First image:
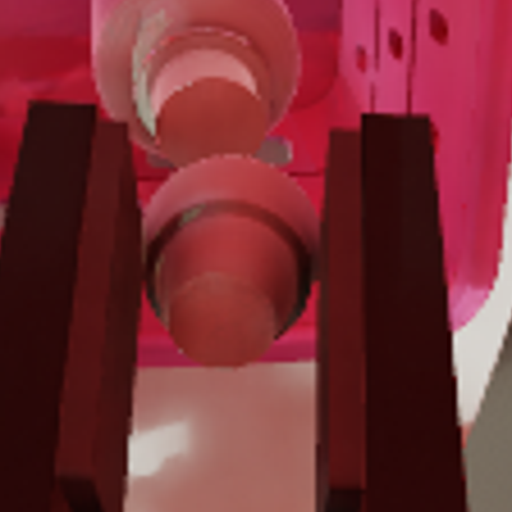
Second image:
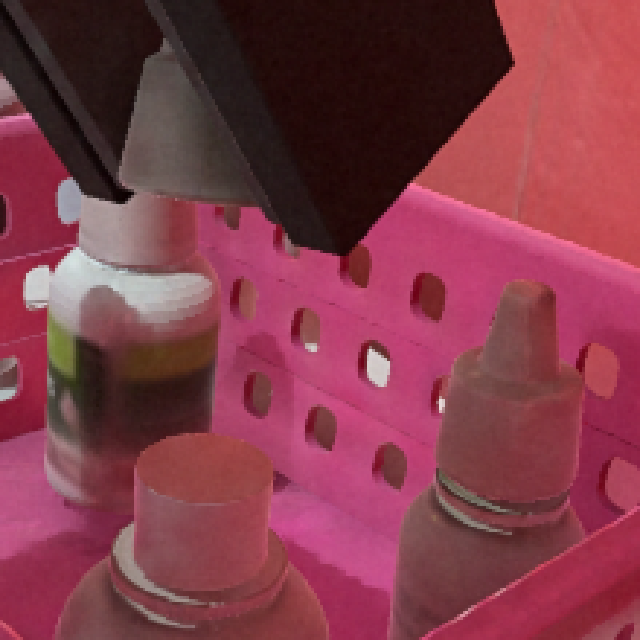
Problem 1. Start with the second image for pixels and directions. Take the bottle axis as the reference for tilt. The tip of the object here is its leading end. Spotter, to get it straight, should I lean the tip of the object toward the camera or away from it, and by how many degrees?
Away from the camera, 13°
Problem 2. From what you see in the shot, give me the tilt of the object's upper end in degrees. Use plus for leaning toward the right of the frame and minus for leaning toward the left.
3°
